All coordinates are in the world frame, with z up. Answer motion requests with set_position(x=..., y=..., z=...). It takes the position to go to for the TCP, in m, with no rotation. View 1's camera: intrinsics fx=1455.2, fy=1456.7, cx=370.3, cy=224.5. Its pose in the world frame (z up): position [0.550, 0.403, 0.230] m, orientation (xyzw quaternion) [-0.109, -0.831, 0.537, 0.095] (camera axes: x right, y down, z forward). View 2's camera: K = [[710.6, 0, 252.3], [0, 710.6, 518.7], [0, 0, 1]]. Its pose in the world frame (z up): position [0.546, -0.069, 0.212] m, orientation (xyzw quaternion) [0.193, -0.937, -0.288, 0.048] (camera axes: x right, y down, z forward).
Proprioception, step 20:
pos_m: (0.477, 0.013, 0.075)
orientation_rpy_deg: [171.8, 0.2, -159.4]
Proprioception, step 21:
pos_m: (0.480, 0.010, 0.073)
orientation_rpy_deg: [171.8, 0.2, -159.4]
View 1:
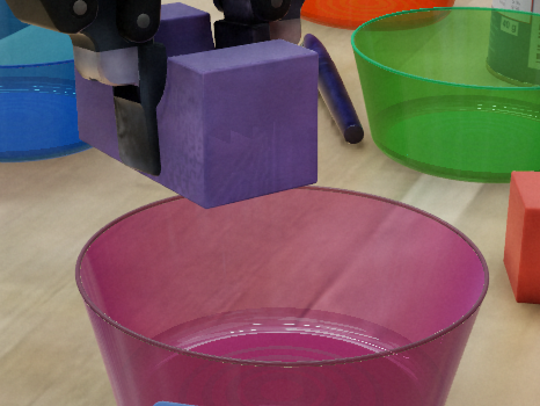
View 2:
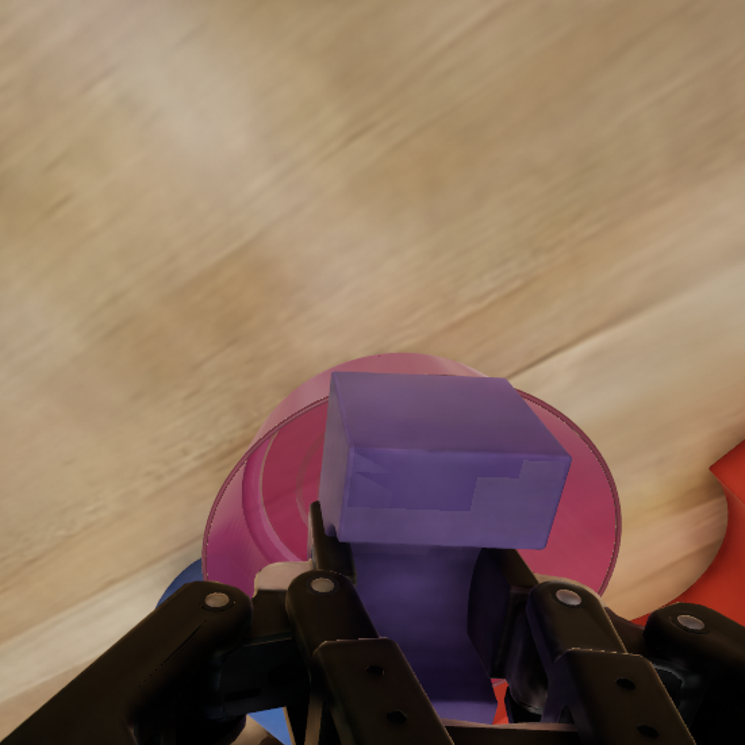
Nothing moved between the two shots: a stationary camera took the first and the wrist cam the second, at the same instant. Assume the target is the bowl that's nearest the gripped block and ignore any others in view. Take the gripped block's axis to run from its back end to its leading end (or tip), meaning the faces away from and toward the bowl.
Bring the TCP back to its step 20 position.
set_position(x=0.477, y=0.013, z=0.075)

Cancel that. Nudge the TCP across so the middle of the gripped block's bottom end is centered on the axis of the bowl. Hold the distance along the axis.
set_position(x=0.458, y=0.035, z=0.073)
